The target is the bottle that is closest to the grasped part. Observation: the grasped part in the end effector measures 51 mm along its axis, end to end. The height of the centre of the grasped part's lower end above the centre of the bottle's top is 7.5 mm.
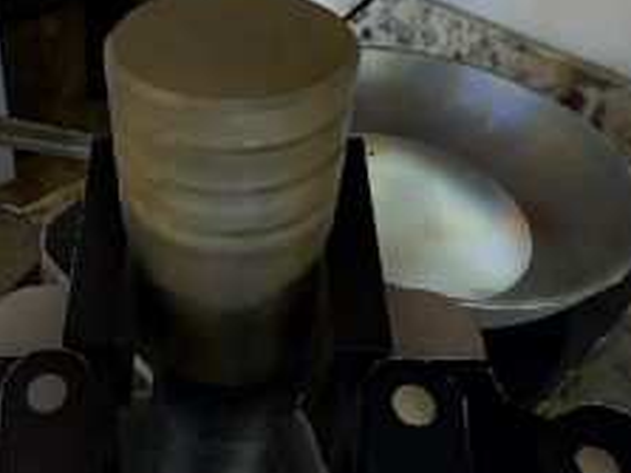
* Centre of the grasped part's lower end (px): x=224, y=310
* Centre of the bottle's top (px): x=235, y=328
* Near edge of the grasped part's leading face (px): x=210, y=385
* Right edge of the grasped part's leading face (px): x=313, y=322
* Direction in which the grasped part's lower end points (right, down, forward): [0.03, 0.76, 0.65]
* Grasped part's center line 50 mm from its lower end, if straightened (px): x=268, y=45
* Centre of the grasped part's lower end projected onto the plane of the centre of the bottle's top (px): x=219, y=337
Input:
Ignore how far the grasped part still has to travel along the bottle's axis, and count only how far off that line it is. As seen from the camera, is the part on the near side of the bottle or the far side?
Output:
near
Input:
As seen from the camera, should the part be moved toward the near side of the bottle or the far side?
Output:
far
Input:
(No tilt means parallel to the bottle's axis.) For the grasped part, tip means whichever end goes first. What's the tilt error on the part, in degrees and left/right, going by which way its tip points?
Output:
5° right
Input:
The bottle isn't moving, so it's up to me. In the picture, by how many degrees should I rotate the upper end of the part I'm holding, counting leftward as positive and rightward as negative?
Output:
-5°
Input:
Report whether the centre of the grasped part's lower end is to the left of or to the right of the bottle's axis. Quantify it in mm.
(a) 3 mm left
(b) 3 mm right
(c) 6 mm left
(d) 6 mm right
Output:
a
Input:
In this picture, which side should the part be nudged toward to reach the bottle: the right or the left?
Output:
It should be nudged toward the right.
